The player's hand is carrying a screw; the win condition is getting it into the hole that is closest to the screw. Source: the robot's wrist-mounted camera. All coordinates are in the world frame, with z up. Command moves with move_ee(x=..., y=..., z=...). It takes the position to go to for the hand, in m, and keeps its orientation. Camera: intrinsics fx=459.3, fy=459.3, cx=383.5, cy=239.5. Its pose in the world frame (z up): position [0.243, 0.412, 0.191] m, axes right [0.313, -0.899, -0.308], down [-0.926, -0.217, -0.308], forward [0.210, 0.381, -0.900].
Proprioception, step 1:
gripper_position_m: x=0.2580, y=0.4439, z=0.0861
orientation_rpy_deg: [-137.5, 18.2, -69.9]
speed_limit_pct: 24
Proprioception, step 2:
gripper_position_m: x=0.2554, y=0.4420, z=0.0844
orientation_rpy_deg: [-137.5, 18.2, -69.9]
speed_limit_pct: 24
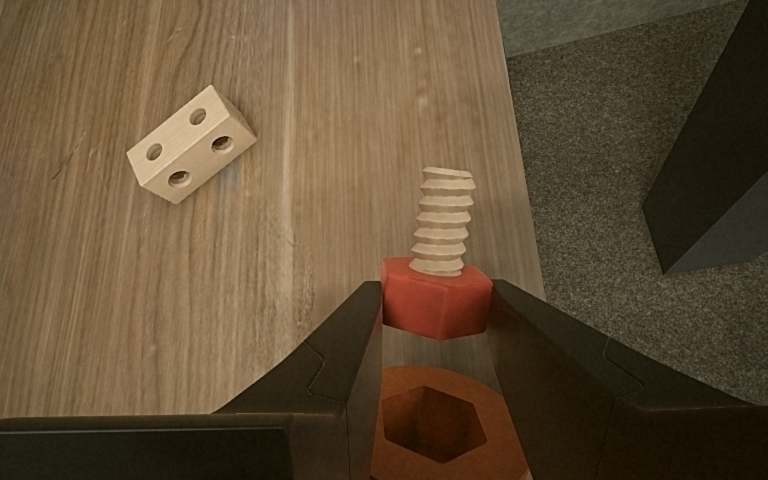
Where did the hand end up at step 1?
x=0.2580, y=0.4439, z=0.0861
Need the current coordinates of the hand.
x=0.2554, y=0.4420, z=0.0844
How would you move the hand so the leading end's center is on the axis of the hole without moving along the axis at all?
move_ee(x=0.2628, y=0.4406, z=0.0725)
